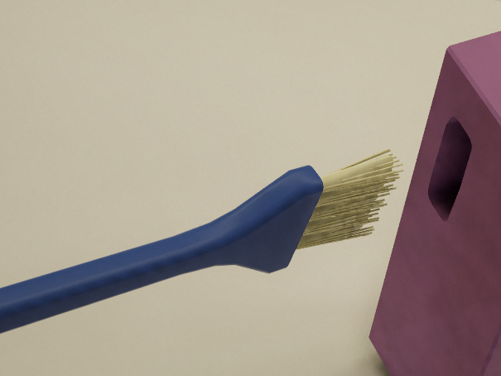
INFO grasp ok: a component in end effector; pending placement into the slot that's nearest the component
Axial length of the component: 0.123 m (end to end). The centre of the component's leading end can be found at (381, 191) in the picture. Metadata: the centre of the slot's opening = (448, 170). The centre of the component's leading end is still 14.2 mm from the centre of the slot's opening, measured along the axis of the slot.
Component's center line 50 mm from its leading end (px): (103, 278)
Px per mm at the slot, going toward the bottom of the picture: 5.9
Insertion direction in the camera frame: [0.86, -0.29, 0.42]
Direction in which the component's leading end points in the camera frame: [0.75, -0.23, 0.62]
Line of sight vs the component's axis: 54°
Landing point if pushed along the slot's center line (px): (455, 166)
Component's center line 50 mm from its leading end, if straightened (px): (82, 292)
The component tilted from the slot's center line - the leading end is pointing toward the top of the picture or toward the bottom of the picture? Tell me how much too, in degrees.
Down, 1°
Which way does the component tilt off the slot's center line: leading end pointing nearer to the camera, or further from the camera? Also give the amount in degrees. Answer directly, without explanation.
Further, 14°
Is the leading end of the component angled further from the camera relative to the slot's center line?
Yes
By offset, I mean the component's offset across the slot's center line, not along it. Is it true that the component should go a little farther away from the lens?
Yes
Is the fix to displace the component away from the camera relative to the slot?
Yes
